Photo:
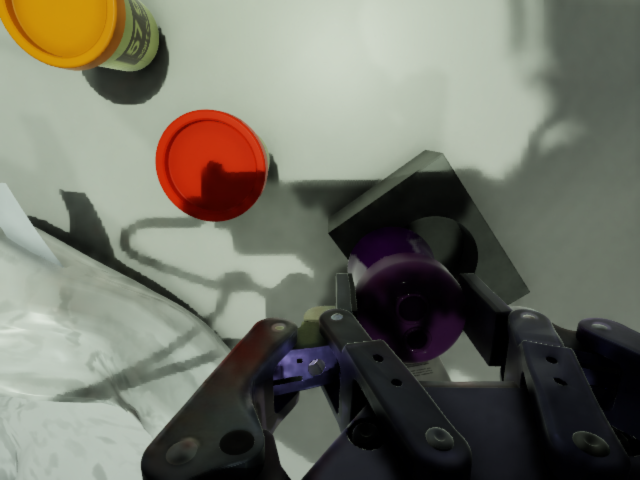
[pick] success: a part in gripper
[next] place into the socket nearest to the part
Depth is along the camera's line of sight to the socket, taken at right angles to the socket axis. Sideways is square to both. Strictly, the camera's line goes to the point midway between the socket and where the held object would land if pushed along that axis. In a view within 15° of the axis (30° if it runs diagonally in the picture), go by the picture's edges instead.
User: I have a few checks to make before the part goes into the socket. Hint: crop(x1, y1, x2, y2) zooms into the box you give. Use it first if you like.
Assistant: crop(220, 80, 540, 400)
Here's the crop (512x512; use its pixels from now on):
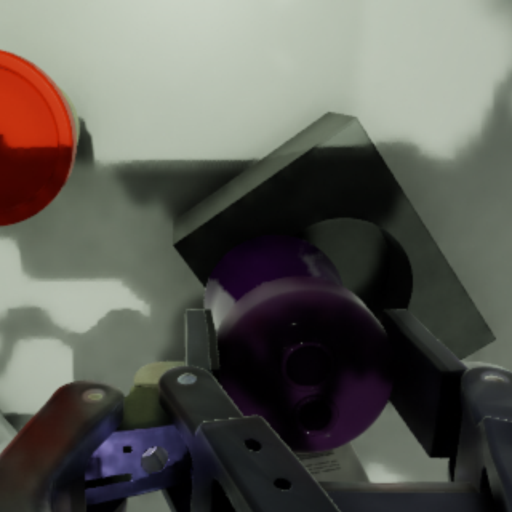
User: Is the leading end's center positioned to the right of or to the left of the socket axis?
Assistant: left
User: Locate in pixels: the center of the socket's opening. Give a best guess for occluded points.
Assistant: (338, 289)
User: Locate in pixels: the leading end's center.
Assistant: (272, 300)
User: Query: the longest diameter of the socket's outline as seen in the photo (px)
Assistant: 150
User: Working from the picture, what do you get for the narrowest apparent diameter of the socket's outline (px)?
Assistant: 135
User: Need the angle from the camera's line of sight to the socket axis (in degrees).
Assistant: 25
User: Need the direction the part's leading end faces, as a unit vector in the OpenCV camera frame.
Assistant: [0.03, -0.28, 0.96]
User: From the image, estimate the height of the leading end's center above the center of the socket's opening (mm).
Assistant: 2
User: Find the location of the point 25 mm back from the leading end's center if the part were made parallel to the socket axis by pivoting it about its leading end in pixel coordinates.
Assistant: (285, 330)
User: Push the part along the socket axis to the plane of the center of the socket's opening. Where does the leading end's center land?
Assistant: (271, 298)
